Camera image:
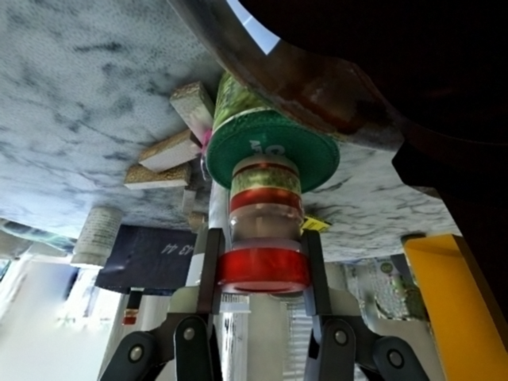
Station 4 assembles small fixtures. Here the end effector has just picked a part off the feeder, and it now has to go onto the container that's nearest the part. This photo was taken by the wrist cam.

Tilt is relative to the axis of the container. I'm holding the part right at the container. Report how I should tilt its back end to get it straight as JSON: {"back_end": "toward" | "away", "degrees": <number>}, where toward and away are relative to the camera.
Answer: {"back_end": "away", "degrees": 2}
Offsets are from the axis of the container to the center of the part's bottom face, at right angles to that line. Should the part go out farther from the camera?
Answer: Yes
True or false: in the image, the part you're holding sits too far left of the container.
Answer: True
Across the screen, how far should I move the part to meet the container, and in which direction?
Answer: 2 mm to the right
